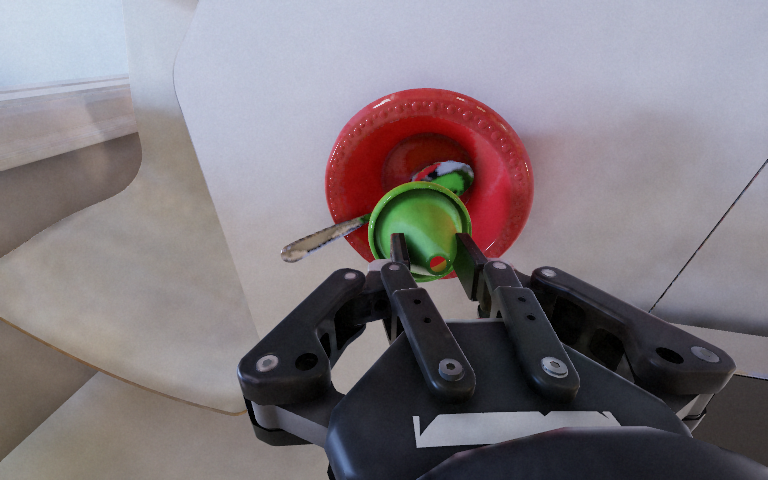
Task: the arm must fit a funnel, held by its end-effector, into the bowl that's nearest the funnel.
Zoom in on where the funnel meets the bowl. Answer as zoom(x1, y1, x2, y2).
zoom(270, 50, 650, 430)
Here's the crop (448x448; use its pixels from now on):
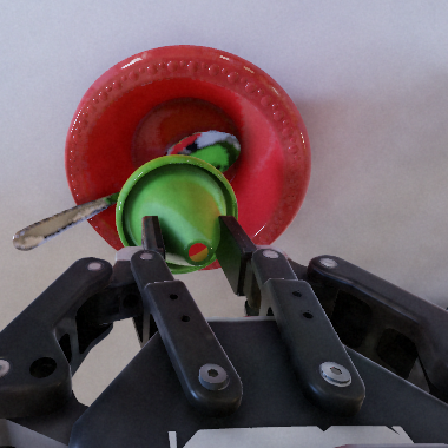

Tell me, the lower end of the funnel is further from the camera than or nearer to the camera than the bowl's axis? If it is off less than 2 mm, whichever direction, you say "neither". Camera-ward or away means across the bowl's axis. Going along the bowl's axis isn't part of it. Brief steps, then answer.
Leading end at [175, 214], bowl at [177, 184]
Gap along the axis ≈ 17.6 mm
Pushed straight in, it lands at [178, 199]
Its miss has a component of 14.6 px further from the camera
Scale that way ≈ 1.4 px/mm
Offset = 14.6 / 1.4 = 10.4 mm
Answer: Further

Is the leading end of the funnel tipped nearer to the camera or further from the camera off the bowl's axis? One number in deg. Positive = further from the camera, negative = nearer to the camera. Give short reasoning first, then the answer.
Leading end at [175, 214]
50 mm back along its center line: [190, 239]
If it were straight, that would be at [162, 270]
The difference has a component of 30.0 px nearer to the camera
At about 1.66 px/mm, that's 30.0 / 1.66 = 18.1 mm
Its tail end leans asin(18.1 / 50) = 21° that way, so its leading end points further from the camera
Answer: 21

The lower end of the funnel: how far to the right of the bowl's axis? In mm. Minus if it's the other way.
2.8

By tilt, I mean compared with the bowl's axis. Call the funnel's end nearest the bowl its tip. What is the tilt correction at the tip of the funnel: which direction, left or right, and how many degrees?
Right, 10°
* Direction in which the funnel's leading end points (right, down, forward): [-0.03, -0.26, 0.97]
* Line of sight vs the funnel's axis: 16°
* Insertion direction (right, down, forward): [0.21, -0.55, 0.80]
